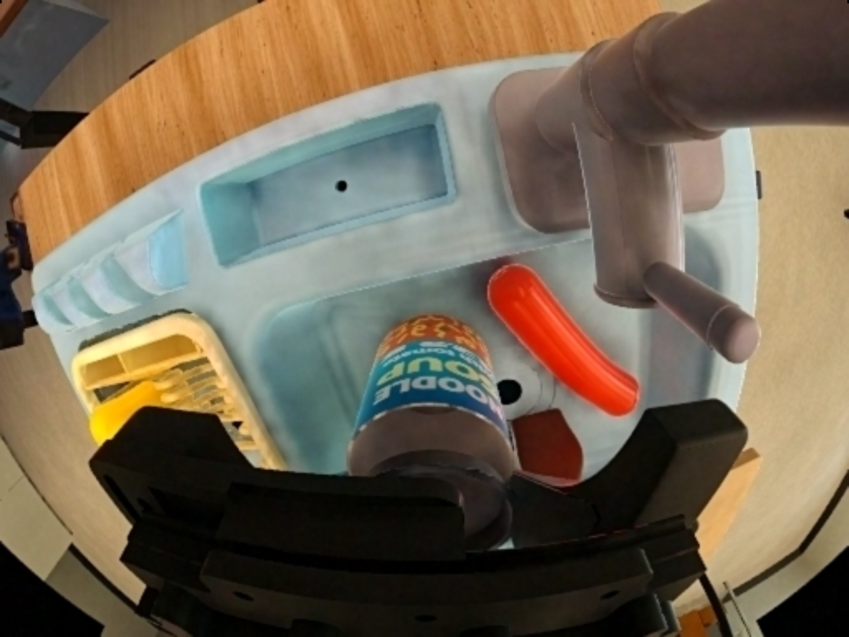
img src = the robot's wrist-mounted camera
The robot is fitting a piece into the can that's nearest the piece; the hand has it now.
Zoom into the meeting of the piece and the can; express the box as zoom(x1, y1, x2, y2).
zoom(320, 330, 600, 610)
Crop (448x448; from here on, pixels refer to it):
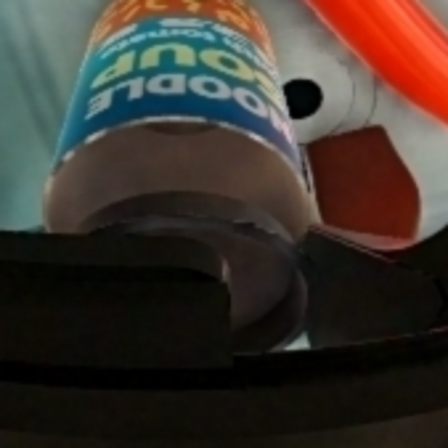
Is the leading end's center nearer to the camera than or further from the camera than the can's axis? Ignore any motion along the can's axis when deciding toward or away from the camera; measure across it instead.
Further
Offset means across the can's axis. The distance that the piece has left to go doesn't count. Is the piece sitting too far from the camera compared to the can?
Yes
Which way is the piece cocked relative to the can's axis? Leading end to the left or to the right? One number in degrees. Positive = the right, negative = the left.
-1.6
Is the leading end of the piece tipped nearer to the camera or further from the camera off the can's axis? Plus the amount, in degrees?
Nearer, 0.7°
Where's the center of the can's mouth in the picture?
(176, 225)
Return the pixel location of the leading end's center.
(178, 276)
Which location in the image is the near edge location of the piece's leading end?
(180, 190)
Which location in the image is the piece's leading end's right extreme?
(297, 272)
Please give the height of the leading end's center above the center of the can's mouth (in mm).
1.3 mm
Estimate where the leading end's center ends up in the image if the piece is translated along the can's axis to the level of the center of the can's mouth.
(178, 272)
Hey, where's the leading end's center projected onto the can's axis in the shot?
(176, 228)
